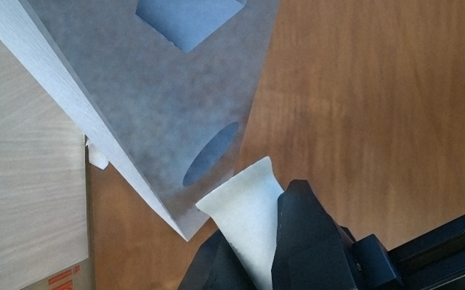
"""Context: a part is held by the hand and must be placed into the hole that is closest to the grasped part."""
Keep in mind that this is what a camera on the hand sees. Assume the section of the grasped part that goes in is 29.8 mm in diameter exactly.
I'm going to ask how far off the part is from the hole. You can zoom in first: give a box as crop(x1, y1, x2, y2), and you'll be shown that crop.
crop(80, 40, 320, 280)
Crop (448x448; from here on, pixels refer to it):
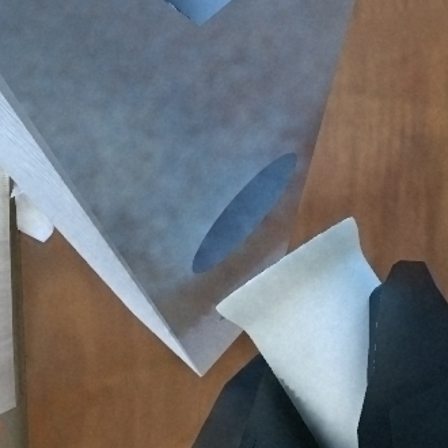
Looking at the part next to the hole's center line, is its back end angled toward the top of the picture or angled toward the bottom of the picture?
Down
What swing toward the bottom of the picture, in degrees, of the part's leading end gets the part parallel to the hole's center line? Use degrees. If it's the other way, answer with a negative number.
16
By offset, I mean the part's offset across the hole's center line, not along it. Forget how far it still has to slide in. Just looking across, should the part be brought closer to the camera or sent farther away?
farther away
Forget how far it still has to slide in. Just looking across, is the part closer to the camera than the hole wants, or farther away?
closer
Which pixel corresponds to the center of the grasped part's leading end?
(284, 261)
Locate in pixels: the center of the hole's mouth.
(246, 214)
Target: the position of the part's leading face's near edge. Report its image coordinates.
(278, 260)
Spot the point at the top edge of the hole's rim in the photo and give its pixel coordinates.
(296, 156)
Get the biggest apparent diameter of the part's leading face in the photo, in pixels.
165
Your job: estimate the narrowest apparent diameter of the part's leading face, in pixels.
8
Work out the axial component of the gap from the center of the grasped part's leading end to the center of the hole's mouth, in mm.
13.0
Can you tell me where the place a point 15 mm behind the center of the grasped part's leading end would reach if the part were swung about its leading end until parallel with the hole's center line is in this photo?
(348, 316)
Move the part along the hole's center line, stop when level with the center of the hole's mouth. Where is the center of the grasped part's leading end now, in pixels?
(232, 217)
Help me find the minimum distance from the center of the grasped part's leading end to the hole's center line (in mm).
7.6
